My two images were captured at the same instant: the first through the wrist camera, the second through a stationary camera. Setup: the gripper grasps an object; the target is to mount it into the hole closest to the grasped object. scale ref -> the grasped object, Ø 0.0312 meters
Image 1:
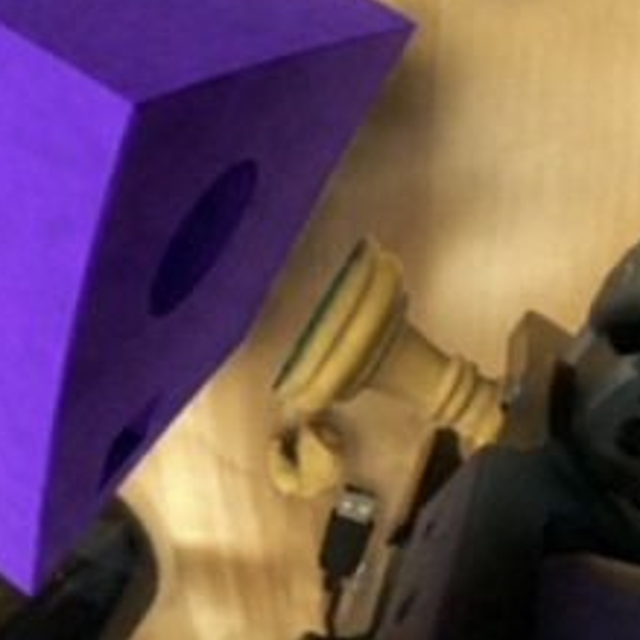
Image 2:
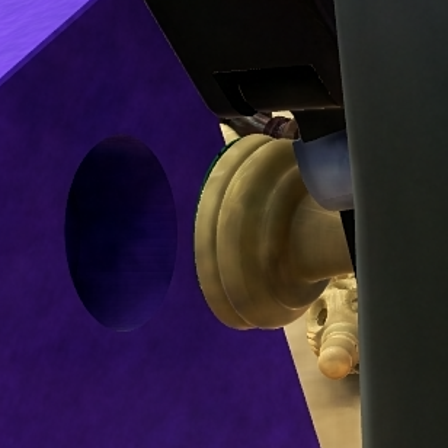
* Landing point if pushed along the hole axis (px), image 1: (205, 239)
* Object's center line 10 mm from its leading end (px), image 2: (296, 235)
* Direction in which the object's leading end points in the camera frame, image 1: [-0.85, -0.50, -0.17]
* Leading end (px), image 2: (242, 231)
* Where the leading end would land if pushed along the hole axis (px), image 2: (122, 233)
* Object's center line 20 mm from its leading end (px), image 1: (416, 372)
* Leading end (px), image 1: (316, 313)

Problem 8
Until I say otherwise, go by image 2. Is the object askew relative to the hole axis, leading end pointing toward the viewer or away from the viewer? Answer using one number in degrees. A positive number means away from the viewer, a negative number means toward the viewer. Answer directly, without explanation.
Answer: -2

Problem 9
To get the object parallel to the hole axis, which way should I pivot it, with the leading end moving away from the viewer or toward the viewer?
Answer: Away
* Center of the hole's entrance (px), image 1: (204, 239)
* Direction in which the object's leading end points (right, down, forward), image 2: [-0.85, -0.08, 0.53]

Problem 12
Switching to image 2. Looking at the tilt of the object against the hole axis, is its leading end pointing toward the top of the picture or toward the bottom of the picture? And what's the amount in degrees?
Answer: 5° up

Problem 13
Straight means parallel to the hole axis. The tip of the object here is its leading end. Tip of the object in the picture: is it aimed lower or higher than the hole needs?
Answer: higher
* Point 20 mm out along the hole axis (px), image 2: (225, 230)

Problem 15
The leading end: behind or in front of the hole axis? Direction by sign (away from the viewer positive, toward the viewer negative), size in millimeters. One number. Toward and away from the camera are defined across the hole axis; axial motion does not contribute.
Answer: 0.0
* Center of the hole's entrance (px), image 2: (122, 232)
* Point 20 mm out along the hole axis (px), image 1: (300, 302)
